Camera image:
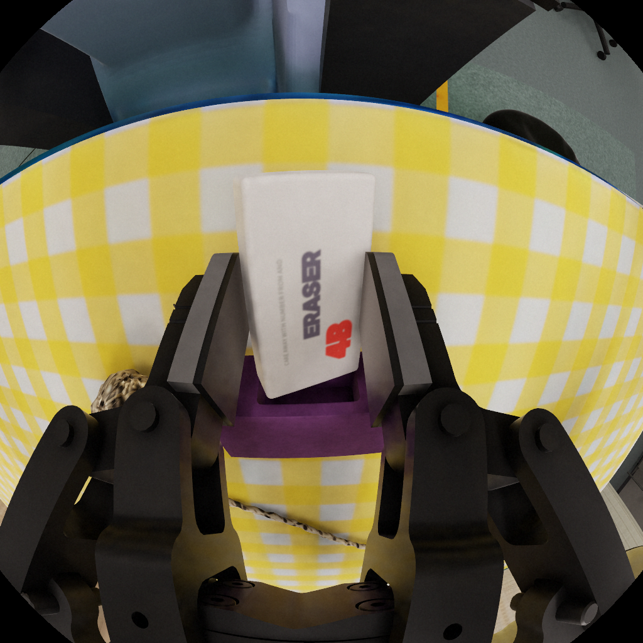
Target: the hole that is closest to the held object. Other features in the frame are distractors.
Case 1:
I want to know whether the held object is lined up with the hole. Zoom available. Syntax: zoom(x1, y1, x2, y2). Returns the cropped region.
zoom(80, 60, 470, 450)
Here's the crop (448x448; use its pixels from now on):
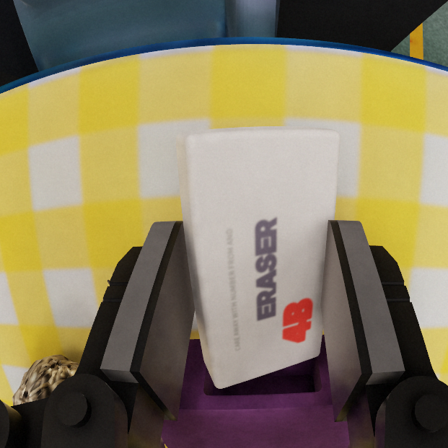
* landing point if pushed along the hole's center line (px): [262, 366]
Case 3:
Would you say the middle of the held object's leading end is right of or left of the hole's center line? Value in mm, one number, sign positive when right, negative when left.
0.4
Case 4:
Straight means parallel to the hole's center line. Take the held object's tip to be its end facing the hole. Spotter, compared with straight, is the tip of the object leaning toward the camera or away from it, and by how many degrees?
Toward the camera, 9.1°
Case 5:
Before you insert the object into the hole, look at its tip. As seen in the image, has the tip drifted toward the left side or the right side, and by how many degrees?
The left side, 1.6 degrees
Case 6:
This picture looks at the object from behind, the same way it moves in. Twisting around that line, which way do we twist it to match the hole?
Clockwise.
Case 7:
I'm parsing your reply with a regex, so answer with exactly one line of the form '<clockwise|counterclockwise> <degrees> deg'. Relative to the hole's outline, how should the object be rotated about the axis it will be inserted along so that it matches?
clockwise 23.2 deg
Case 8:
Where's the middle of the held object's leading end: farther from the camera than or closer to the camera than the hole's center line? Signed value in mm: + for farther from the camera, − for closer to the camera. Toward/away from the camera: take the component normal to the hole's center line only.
2.3
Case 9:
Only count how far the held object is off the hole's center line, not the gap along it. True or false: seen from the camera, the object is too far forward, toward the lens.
False
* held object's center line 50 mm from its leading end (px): [259, 173]
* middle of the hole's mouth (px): [262, 373]
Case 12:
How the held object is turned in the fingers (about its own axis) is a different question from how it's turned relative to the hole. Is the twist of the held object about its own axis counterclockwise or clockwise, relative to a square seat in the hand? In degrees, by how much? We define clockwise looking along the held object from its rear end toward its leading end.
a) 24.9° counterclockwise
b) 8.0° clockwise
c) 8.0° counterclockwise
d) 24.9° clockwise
a
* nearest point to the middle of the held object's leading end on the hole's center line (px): [261, 366]
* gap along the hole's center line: 3.0 mm
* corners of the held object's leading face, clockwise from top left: [203, 361], [299, 332], [321, 357], [217, 392]
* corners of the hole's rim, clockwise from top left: [207, 354], [316, 350], [322, 391], [203, 395]
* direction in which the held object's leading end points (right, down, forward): [-0.01, 0.83, 0.55]
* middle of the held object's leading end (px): [262, 359]
